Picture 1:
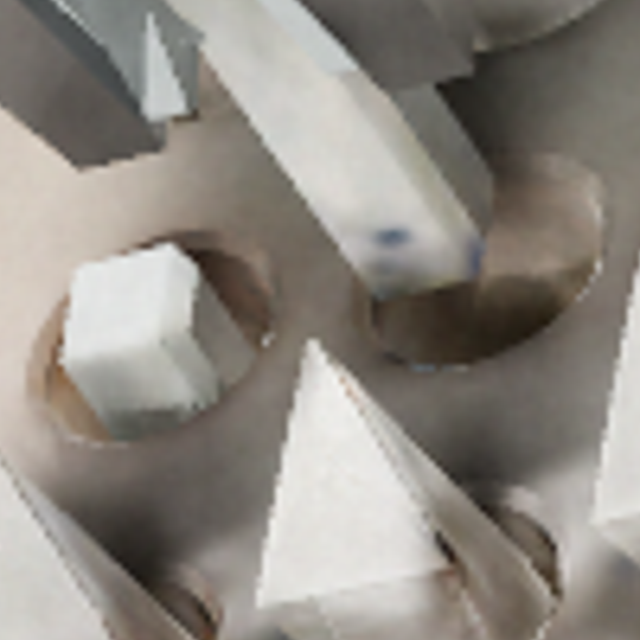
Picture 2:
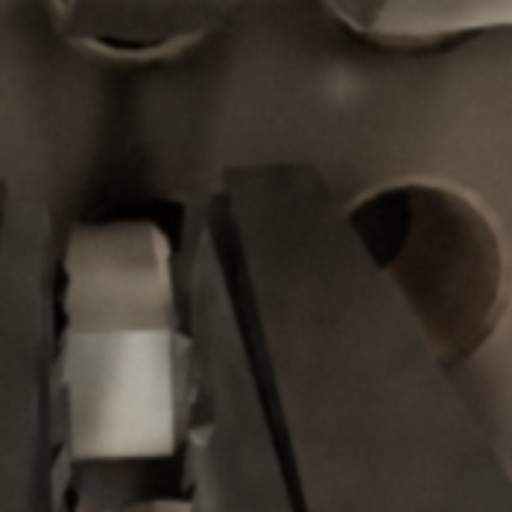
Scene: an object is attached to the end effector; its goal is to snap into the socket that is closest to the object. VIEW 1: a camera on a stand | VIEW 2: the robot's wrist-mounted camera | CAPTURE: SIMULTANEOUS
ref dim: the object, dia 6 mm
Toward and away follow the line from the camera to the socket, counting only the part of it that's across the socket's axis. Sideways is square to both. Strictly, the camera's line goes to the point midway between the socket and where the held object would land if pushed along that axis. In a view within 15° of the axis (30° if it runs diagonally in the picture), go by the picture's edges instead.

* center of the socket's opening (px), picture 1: (480, 260)
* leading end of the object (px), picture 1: (442, 238)
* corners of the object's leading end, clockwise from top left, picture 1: (389, 202), (506, 175), (495, 274), (377, 301)
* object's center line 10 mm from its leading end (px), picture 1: (349, 102)
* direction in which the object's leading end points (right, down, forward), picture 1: [0.37, 0.60, 0.71]
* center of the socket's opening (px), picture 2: (152, 291)
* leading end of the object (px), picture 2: (120, 267)
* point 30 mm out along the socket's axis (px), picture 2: (177, 417)
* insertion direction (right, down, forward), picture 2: [-0.02, -0.23, 0.97]
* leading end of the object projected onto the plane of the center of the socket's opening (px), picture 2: (120, 266)
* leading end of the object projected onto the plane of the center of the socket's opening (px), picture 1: (444, 243)
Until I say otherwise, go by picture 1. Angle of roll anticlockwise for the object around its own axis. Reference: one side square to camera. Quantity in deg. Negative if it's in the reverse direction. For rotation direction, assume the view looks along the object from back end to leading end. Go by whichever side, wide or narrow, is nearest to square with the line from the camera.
-30
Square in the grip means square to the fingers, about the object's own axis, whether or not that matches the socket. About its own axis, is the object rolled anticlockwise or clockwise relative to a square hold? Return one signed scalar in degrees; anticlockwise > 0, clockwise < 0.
-1
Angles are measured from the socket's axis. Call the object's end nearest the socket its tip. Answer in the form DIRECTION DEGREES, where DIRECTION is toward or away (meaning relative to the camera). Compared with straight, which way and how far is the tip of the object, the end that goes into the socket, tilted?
away 2
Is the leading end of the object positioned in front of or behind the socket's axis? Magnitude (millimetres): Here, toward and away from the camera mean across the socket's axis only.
behind, 2.5 mm
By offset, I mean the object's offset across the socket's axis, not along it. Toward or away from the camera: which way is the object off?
Away from the camera
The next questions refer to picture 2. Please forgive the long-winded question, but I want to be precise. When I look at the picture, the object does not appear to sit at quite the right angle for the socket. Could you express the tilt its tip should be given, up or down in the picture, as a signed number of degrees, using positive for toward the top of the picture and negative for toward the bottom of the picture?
-3°
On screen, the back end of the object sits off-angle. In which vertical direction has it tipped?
Down
